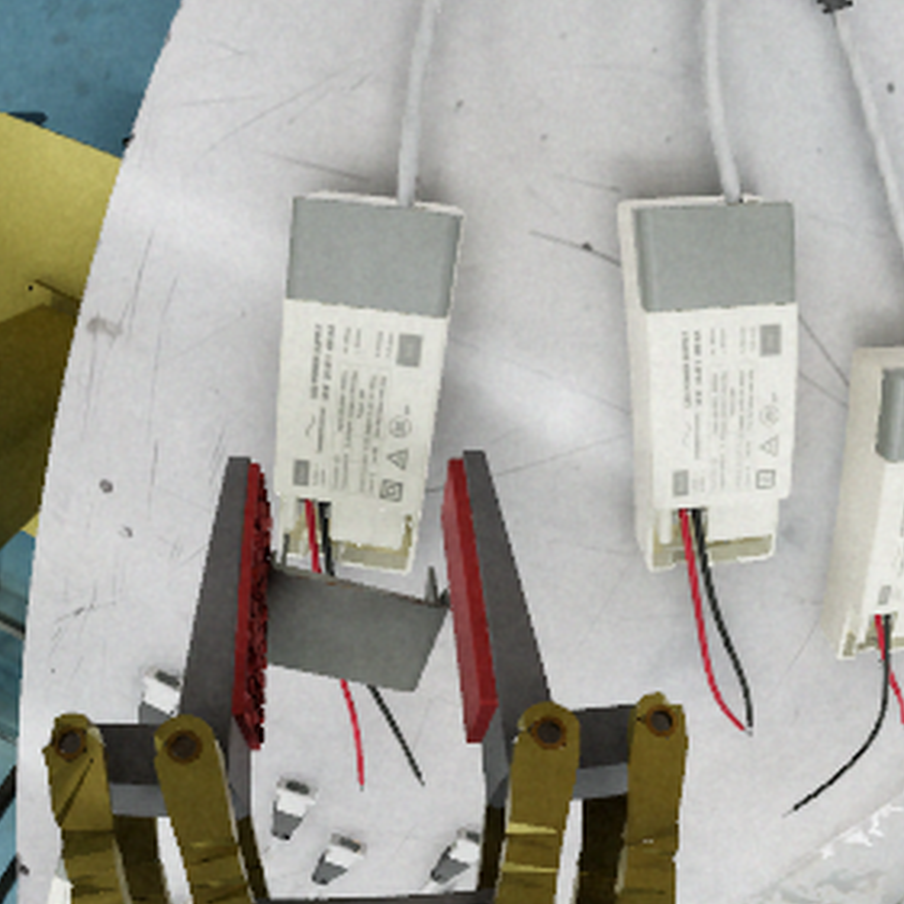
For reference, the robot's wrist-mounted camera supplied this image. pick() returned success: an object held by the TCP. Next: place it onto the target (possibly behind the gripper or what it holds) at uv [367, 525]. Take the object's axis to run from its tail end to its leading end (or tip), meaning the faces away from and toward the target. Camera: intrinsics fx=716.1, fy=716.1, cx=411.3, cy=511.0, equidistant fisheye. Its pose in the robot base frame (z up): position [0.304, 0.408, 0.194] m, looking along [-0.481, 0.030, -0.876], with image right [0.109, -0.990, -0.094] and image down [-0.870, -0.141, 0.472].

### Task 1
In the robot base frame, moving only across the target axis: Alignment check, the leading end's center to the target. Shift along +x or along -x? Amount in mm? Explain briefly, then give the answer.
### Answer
Move right ≈ -0.2 mm, along [-0.17, -0.98, 0.00]
Move to the far side ≈ 0.0 mm, along [-0.98, 0.17, 0.00]
x: -0.2 × -0.17 + 0.0 × -0.98 = 0.0 mm
So: 0.0 mm
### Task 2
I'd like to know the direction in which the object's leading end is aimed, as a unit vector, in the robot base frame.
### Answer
[-0.05, 0.17, -0.98]
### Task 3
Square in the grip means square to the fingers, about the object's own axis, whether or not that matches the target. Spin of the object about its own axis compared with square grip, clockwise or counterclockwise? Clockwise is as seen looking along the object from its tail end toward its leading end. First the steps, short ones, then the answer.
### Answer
Across its leading end, its midline runs from (275,572) to (420,605)
Square in the fingers, that would run from (273,590) to (424,587)
So it's rolled about 17° clockwise
So: Clockwise
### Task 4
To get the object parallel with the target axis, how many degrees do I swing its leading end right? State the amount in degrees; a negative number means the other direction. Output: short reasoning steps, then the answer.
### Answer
Leading end at (348,589)
10 mm back along its center line: (348,613)
If it were straight, that would be at (341,614)
The difference has a component of 7.1 px right
At about 4.46 px/mm, that's 7.1 / 4.46 = 1.6 mm
Its tail end leans asin(1.6 / 10) = 9° that way, so its leading end points left
So: 9
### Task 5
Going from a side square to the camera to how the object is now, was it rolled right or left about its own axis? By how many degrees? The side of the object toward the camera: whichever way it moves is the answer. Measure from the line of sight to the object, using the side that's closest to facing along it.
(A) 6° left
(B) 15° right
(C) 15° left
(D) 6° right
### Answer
B
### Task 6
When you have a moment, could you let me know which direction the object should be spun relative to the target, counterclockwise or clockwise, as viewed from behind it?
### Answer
Counterclockwise
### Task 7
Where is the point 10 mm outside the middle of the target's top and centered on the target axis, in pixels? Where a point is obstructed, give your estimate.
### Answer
(361,543)
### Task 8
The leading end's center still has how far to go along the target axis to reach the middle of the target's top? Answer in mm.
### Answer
30.8 mm
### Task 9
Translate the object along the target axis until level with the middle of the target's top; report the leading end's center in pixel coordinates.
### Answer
(367,525)
